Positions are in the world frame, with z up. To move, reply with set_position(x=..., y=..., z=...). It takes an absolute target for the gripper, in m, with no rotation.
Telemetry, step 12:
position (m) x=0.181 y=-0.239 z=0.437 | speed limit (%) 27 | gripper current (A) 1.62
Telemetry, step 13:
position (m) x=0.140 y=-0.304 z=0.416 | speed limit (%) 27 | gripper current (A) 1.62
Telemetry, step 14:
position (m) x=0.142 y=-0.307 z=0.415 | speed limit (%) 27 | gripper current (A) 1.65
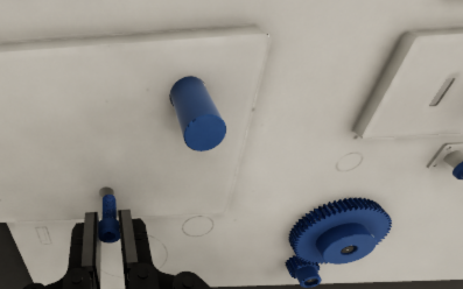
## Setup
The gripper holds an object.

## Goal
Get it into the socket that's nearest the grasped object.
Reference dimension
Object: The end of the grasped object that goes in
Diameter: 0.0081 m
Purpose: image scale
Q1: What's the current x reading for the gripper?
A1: 0.142 m
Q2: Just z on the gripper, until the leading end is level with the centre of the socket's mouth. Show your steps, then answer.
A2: Now at x=0.142 y=-0.307 z=0.415
Move by x=0.000 y=0.000 z=-0.003
x: 0.142 + 0.000 = 0.142
y: -0.307 + 0.000 = -0.307
z: 0.415 - 0.003 = 0.412
So: set_position(x=0.142, y=-0.307, z=0.412)
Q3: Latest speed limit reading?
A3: 27%
